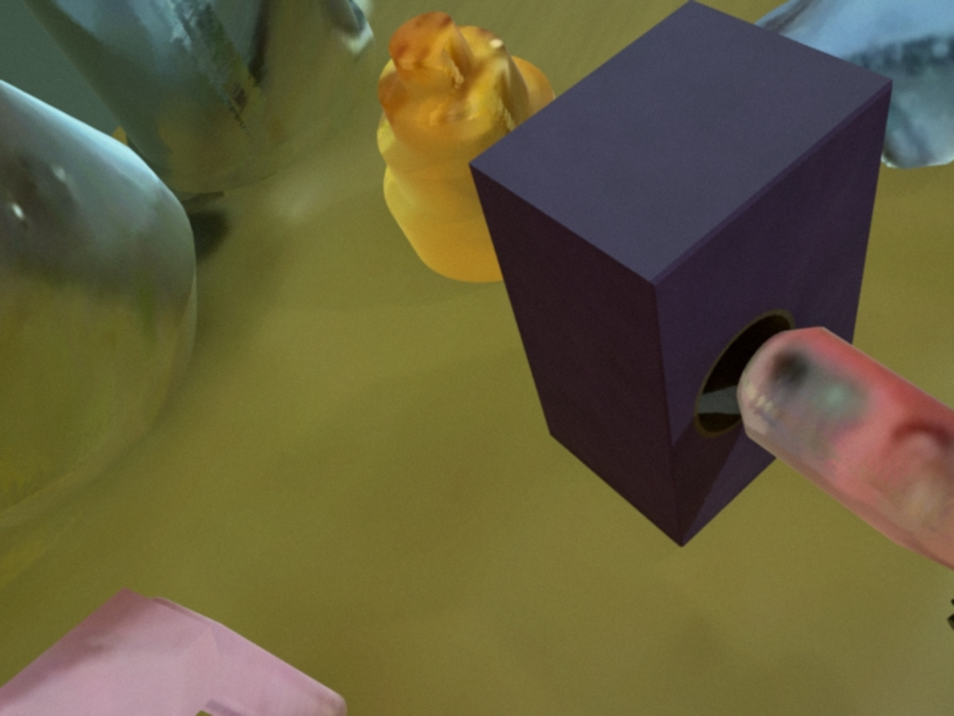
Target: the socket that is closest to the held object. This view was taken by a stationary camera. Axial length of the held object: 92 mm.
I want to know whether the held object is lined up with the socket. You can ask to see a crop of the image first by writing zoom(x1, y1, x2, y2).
zoom(524, 150, 954, 580)
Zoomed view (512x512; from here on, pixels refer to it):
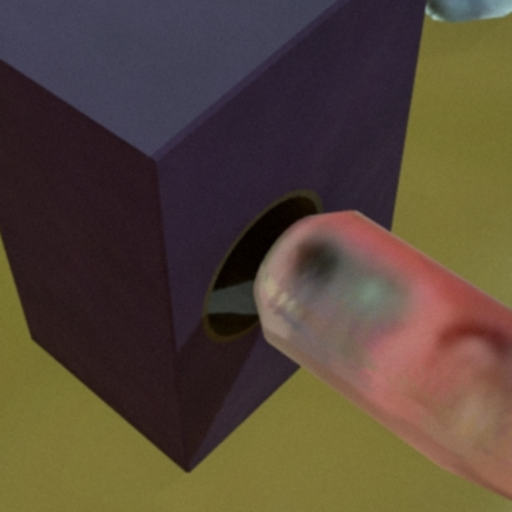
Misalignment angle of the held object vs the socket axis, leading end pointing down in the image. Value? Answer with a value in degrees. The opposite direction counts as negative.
-1.2
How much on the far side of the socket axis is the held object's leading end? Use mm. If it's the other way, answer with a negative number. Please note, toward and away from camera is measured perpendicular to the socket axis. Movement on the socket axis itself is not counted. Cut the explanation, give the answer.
-2.6
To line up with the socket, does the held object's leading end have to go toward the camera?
No
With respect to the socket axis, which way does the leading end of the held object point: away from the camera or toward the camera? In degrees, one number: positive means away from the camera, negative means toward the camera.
0.4
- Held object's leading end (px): (287,259)
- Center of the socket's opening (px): (264,267)
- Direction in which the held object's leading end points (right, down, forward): [-0.60, -0.54, 0.58]
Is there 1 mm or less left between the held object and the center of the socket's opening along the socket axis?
No
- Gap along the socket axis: 3.2 mm
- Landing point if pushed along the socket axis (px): (269,248)
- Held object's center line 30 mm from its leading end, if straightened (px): (477,385)
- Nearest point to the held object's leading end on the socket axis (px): (281,278)
